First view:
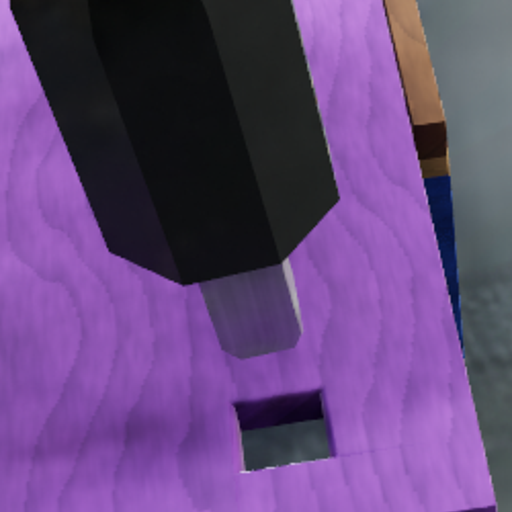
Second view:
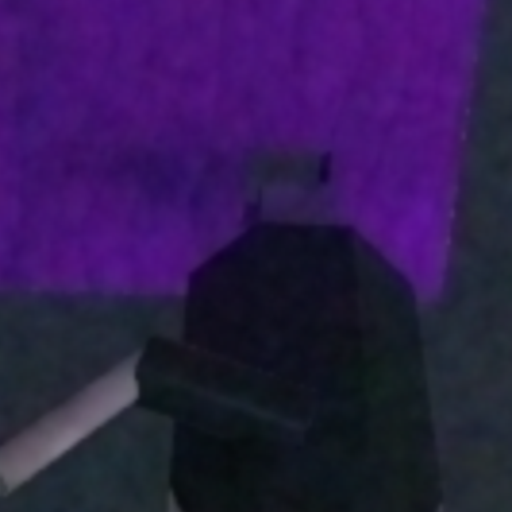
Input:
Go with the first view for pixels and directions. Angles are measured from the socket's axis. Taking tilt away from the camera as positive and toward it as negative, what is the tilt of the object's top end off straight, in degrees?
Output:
-3°

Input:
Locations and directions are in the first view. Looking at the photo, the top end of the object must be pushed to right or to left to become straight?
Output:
right

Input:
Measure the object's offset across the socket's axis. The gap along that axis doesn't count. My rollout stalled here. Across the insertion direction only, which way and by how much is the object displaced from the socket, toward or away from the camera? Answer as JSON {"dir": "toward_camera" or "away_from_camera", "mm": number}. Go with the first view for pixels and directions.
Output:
{"dir": "away_from_camera", "mm": 4.6}

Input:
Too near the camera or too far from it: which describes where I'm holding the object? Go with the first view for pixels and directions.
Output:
Too far from it.
